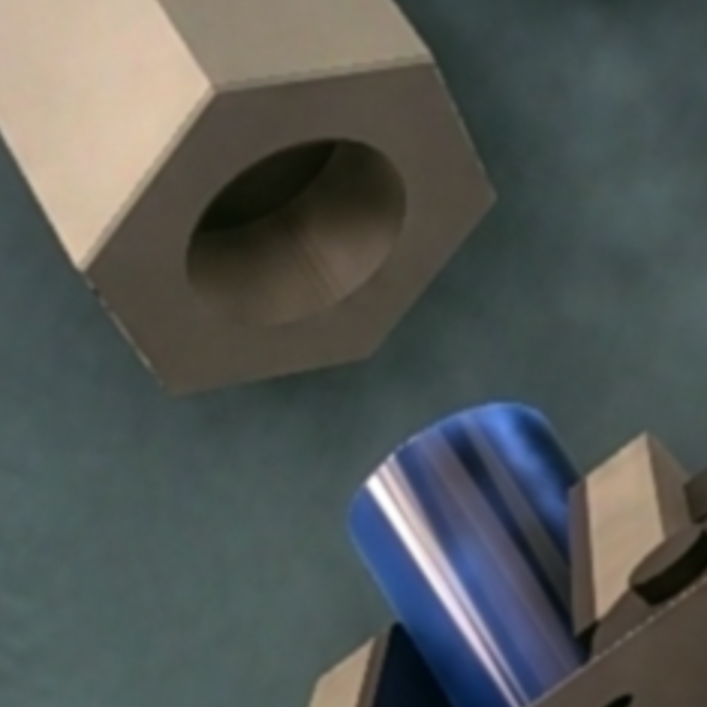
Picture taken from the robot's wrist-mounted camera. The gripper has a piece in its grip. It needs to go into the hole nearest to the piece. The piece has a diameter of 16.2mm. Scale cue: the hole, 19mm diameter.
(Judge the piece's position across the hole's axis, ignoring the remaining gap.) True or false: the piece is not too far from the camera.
True
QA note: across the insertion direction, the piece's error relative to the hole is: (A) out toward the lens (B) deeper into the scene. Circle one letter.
A
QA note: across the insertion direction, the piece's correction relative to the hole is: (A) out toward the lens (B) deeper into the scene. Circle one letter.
B
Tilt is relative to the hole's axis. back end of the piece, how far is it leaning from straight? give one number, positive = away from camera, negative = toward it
+7°
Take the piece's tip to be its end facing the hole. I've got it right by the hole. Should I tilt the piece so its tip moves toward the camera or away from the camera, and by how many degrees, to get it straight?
Tip away from the camera, 7°
